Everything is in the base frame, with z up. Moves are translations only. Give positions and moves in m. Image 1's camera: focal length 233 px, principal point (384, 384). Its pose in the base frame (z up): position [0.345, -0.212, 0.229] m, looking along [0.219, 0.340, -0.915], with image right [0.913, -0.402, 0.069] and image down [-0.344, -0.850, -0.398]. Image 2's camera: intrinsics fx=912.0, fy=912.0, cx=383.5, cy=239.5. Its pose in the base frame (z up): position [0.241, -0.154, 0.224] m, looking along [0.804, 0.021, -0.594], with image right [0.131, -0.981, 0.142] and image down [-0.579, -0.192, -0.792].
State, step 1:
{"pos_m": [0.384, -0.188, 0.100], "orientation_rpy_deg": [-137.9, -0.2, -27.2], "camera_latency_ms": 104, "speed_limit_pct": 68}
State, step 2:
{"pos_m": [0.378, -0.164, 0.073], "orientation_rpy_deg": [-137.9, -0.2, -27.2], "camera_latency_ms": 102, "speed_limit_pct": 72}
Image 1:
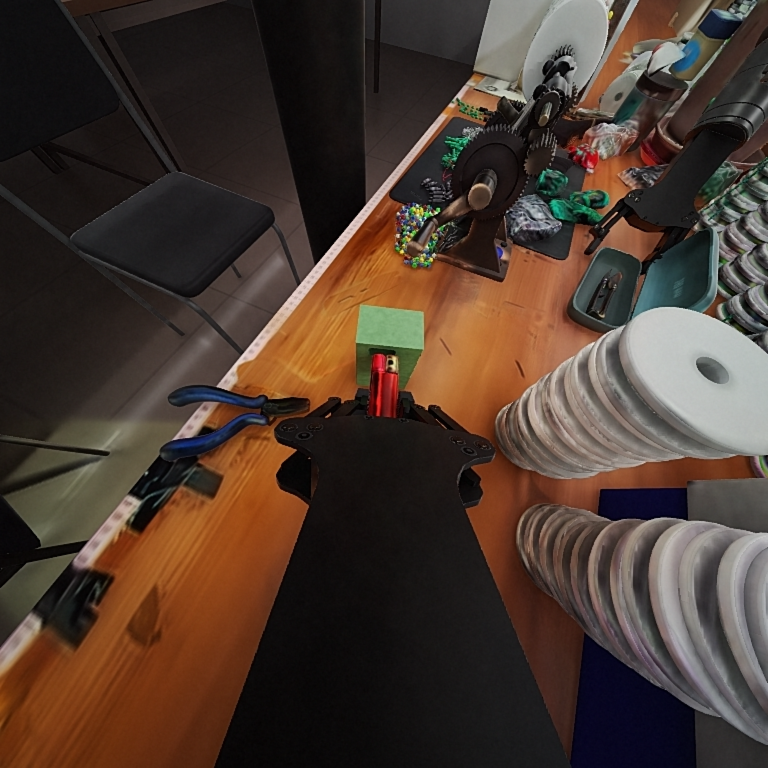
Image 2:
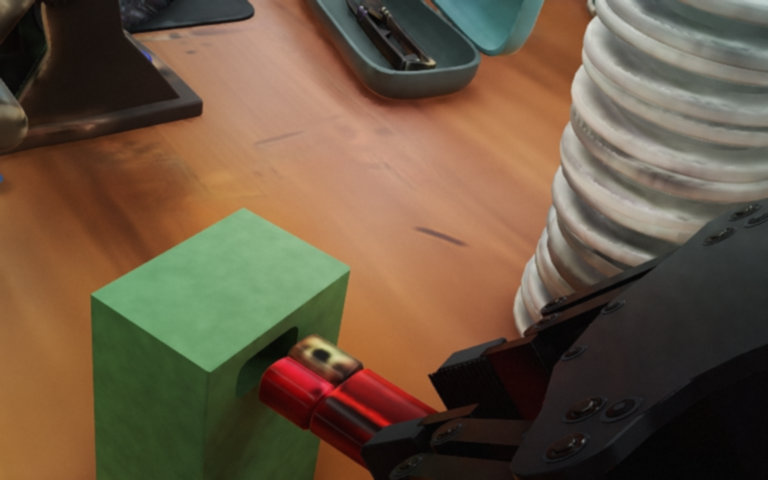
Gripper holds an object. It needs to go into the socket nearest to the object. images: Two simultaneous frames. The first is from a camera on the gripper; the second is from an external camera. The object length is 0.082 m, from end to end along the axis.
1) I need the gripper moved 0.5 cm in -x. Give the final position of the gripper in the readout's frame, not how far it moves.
[0.373, -0.164, 0.073]
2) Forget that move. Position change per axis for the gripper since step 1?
[-0.006, 0.024, -0.027]
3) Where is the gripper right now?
[0.378, -0.164, 0.073]
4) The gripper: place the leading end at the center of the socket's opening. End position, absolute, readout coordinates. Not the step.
[0.376, -0.160, 0.075]
